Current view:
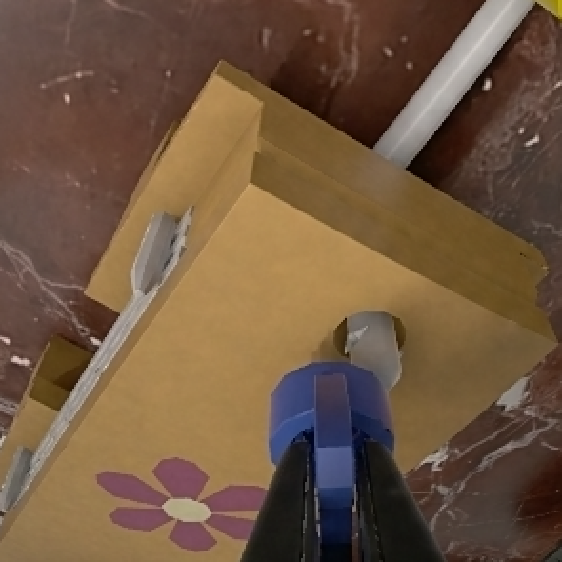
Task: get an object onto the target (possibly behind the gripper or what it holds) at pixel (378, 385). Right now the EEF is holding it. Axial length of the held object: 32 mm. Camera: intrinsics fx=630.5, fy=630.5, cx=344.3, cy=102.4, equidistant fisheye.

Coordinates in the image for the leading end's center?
(329, 402)
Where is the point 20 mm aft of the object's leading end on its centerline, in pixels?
(333, 486)
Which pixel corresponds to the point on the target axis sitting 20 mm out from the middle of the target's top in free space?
(389, 475)
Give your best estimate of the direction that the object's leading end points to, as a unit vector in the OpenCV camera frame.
[-0.05, -0.30, 0.95]
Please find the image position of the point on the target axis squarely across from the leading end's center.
(378, 390)
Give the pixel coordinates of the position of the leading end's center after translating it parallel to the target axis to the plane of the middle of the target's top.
(329, 398)
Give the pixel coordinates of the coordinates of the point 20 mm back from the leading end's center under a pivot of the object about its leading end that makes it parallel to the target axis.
(334, 492)
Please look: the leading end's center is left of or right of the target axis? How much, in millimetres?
9.1 mm left
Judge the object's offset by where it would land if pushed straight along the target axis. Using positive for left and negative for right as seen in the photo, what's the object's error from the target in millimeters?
+9.1 mm
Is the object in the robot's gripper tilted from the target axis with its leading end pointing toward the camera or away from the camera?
away
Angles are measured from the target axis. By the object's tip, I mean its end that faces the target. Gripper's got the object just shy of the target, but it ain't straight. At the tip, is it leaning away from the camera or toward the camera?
Away
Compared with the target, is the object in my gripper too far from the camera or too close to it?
It's too far from the camera.
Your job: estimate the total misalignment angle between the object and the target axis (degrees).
5.4
